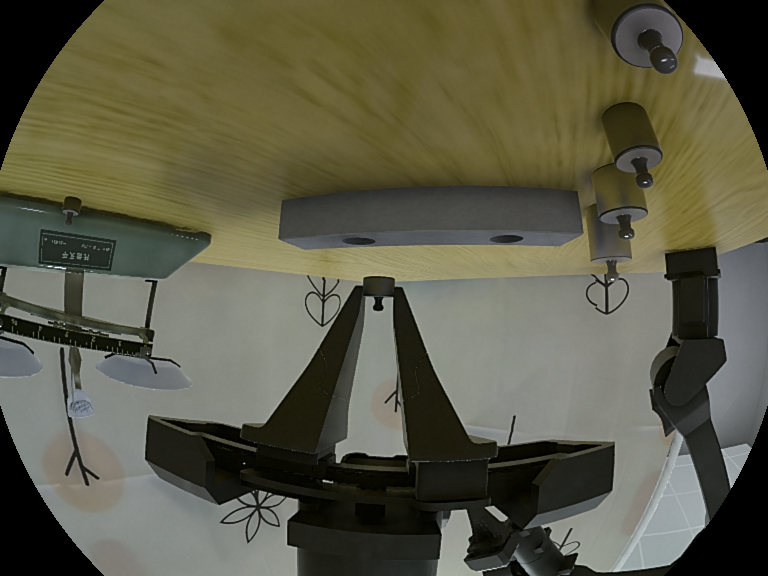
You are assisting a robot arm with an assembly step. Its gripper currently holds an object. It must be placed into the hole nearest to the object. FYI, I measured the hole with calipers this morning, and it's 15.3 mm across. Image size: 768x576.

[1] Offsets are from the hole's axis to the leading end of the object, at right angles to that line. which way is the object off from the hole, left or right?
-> right
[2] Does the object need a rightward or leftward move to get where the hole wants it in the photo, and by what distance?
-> Leftward, 9.5 mm
